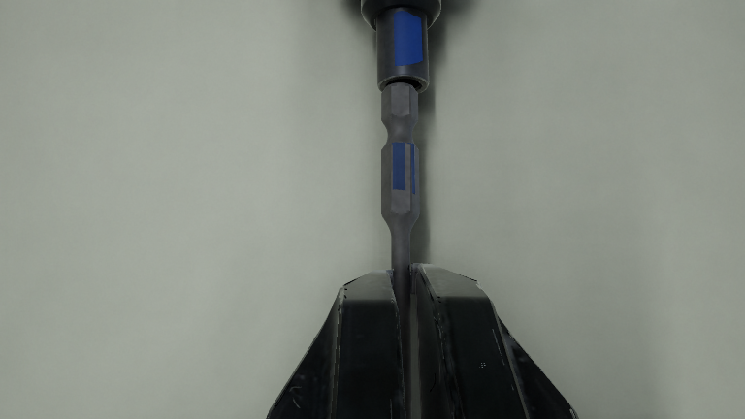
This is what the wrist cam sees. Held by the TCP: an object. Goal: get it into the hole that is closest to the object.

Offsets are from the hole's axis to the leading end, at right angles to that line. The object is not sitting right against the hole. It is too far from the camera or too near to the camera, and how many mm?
Too near to the camera, by 3.0 mm.

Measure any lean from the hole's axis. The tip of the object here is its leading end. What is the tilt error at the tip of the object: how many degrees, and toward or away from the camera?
2° away from the camera

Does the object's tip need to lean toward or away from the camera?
It needs to lean toward the camera.

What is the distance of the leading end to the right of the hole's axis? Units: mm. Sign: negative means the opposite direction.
-0.8

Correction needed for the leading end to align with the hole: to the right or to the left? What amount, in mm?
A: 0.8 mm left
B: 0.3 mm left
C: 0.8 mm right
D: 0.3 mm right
C

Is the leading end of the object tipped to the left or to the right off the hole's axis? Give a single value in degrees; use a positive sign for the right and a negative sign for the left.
1

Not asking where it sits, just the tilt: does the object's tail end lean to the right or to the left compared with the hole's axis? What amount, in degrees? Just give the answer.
1 degree left
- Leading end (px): (399,88)
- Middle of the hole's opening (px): (403,86)
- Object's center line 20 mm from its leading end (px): (400,187)
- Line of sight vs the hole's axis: 66 degrees
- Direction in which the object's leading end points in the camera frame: [0.00, -0.97, 0.25]
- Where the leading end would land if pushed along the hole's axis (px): (399,80)
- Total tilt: 2 degrees
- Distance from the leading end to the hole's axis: 3.1 mm
